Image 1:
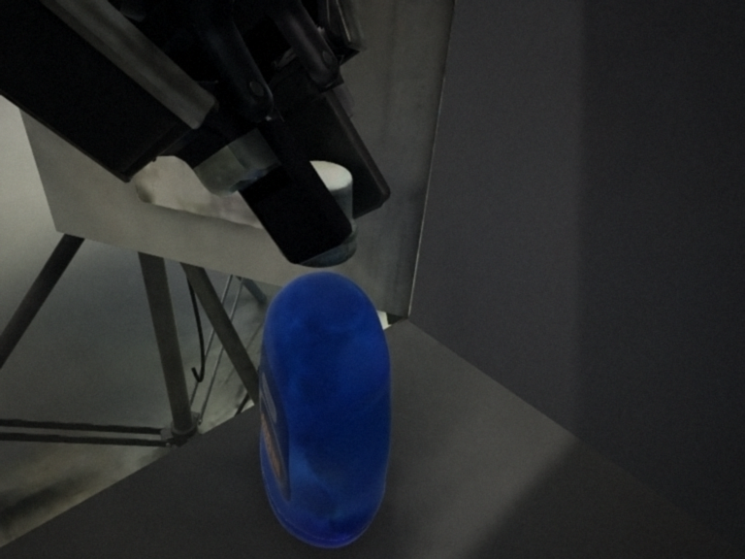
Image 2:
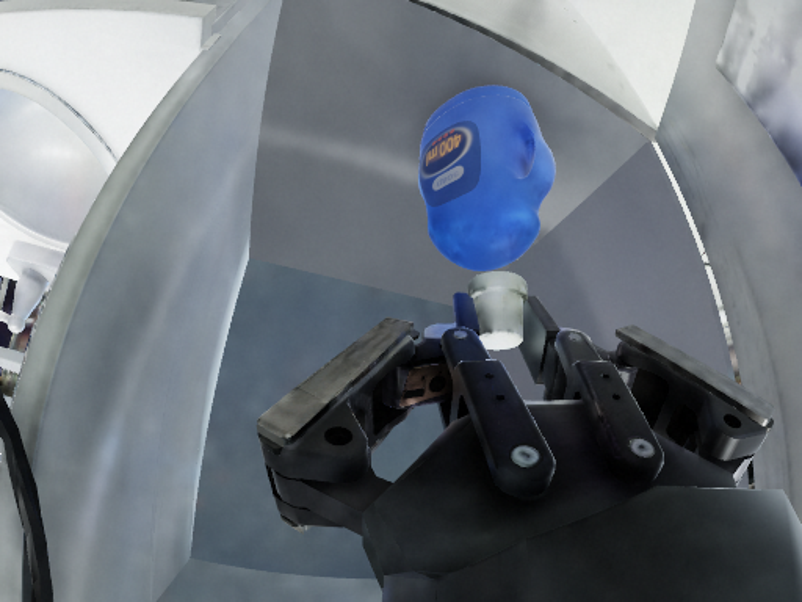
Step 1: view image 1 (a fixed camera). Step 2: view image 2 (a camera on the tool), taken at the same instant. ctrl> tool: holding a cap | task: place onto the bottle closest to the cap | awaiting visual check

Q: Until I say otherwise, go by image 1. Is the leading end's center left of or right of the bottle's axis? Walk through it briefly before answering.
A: Leading end at (317, 244), bottle at (326, 286)
Gap along the axis ≈ 14.8 mm
Pushed straight on, it lands at (316, 282)
Its miss has a component of 9.8 px left
Scale that way ≈ 3.0 px/mm
Offset = 9.8 / 3.0 = 3.3 mm
Answer: left
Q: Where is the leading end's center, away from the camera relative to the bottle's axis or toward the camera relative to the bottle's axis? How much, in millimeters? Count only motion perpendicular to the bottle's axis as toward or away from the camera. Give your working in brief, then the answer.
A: Image 1: leading end at (317, 244), bottle at (326, 286)
Image 2: leading end at (496, 286), bottle at (491, 262)
Let g be the gap along the axis, d the offset away from image 1's camera, and s the offset to the right in image 1
s ≈ -3.3 mm
In image 1 it looks 13.3 mm out along the axis: 0.8 g + 0.6 d + 0.01 s = 13.3
In image 2 it looks 1.6 mm across the axis (right is positive): 0.97 d + 0.25 s = 1.6
Solving: g = 14.8 mm, d = 2.5 mm
Answer: away, 2.5 mm
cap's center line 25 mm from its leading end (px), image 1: (319, 174)
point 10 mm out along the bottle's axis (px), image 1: (326, 262)
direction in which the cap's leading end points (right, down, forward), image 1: [-0.09, 0.79, 0.60]
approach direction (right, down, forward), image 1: [-0.08, 0.80, 0.59]
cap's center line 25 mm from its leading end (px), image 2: (498, 342)
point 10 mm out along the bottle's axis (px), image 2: (492, 281)
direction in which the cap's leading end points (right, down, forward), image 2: [0.07, -0.89, 0.45]
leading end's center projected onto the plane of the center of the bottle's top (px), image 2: (494, 257)
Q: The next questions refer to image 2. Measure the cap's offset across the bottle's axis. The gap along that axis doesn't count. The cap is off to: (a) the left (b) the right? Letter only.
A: b
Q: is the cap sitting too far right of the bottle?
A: yes
